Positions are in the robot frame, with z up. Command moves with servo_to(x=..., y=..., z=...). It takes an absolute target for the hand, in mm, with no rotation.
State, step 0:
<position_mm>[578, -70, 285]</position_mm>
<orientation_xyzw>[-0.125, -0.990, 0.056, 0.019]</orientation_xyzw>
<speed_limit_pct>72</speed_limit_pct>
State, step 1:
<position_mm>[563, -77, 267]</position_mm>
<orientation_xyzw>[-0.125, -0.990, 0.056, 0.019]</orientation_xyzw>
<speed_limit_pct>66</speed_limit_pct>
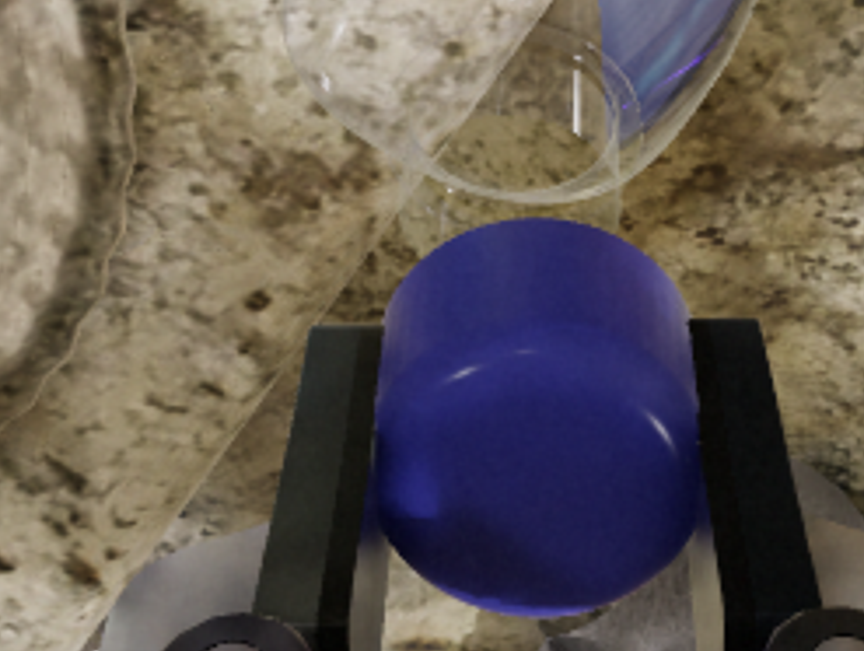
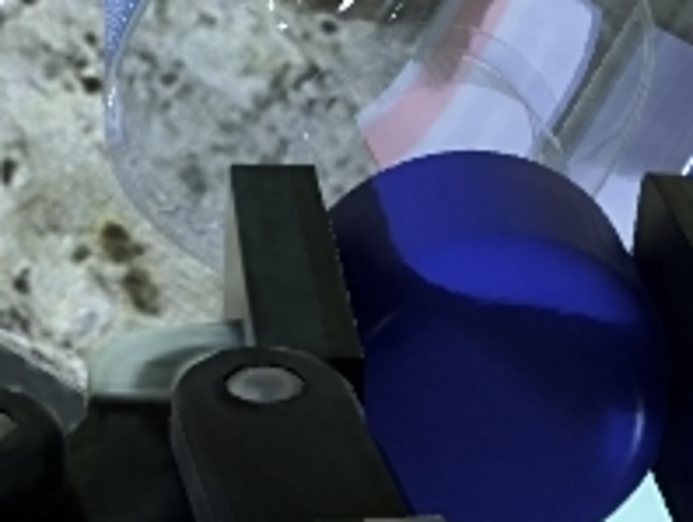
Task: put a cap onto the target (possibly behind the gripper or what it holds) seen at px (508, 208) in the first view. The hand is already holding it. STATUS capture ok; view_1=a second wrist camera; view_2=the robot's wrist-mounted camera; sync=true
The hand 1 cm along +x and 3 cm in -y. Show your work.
Now at [563, -77, 267]
Move by [10, -30, 0]
x: 563 + 10 = 573
y: -77 - 30 = -107
z: 267 + 0 = 267
Answer: servo_to(x=573, y=-107, z=267)

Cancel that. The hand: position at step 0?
[578, -70, 285]

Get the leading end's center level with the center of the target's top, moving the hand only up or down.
servo_to(x=563, y=-77, z=242)
